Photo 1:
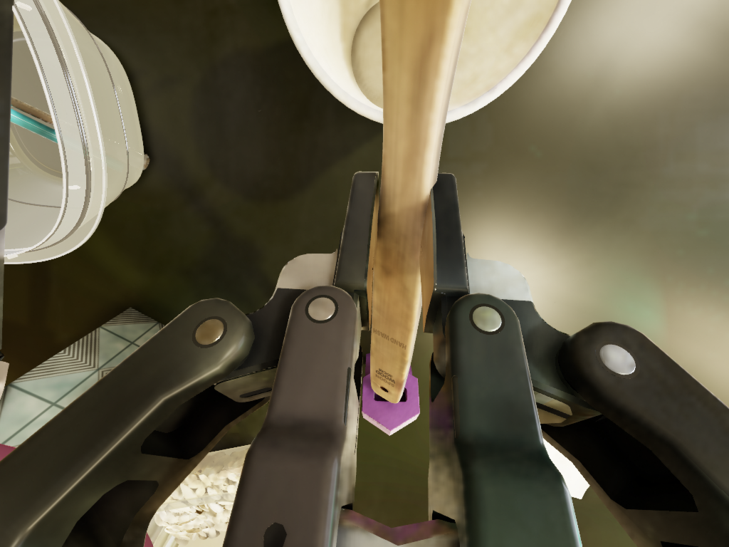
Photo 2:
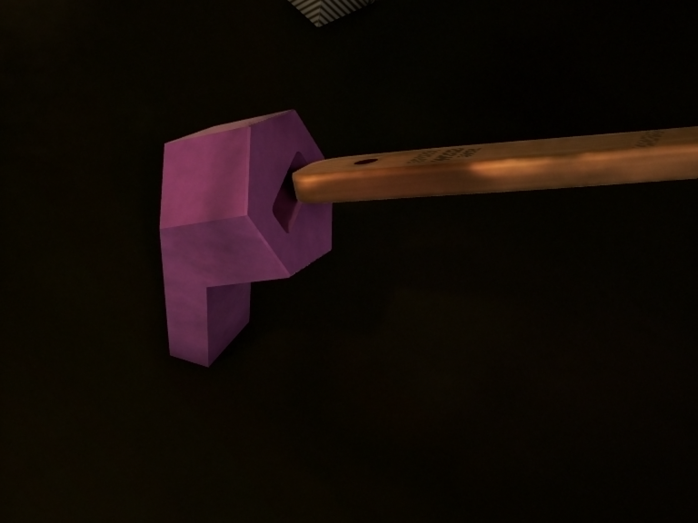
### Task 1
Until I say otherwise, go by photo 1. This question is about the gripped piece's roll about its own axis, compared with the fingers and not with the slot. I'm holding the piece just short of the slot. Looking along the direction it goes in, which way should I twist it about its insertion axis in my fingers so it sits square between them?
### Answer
Counterclockwise

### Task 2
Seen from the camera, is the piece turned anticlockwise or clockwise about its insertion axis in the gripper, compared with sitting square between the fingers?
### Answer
Clockwise

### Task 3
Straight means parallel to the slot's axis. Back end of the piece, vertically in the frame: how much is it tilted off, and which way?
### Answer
4.1°, up

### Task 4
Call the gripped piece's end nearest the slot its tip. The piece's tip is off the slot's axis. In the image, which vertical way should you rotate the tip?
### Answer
Up

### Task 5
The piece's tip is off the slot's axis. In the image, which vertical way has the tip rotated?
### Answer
Down

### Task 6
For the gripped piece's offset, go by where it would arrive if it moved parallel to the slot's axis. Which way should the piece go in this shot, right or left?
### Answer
It should go right.

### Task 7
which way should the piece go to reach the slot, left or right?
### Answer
right

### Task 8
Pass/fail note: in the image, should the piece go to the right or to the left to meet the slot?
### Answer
To the right

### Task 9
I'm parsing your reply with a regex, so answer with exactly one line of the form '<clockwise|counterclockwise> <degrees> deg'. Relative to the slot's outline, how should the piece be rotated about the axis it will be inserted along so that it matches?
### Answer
counterclockwise 29.3 deg

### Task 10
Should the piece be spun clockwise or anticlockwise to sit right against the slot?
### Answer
anticlockwise
